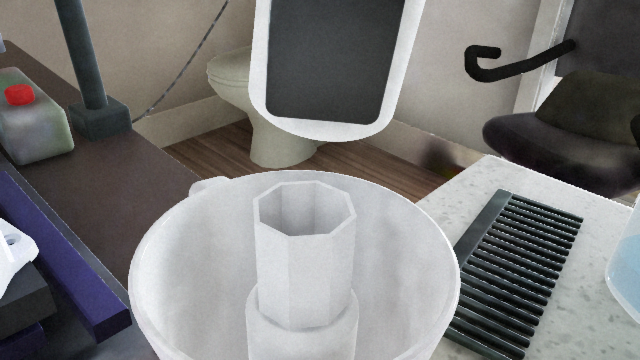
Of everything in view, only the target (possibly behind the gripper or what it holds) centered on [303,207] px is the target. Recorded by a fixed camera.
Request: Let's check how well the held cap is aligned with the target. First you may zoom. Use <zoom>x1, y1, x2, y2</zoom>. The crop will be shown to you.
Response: <zoom>170, 40, 420, 290</zoom>
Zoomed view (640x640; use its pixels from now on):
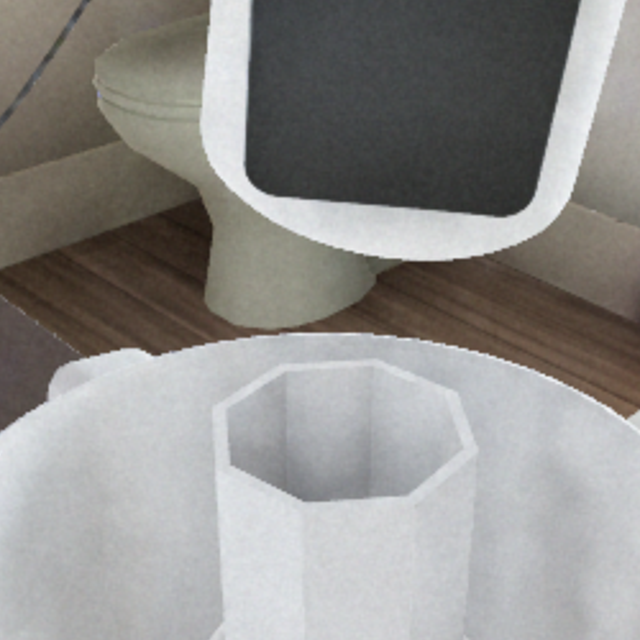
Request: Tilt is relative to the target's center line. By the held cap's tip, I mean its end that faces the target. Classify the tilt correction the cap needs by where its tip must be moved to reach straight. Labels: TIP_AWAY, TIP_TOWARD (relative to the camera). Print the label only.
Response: TIP_TOWARD
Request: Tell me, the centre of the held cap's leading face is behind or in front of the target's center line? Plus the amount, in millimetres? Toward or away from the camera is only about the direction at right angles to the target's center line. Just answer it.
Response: 0.4 mm in front
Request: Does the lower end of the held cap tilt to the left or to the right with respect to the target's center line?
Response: left
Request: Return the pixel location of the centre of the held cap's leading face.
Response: [385, 161]
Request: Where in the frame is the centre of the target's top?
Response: [341, 428]
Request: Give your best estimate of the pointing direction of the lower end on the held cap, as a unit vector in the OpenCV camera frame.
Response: [-0.15, 0.77, 0.62]
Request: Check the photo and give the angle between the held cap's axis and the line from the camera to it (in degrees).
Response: 60
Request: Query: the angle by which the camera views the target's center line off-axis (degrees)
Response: 55
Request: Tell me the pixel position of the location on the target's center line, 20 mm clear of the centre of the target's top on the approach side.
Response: [343, 259]
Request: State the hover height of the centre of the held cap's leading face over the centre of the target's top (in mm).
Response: 30.4
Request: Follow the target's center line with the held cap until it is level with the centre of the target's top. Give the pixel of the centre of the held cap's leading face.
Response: [378, 431]
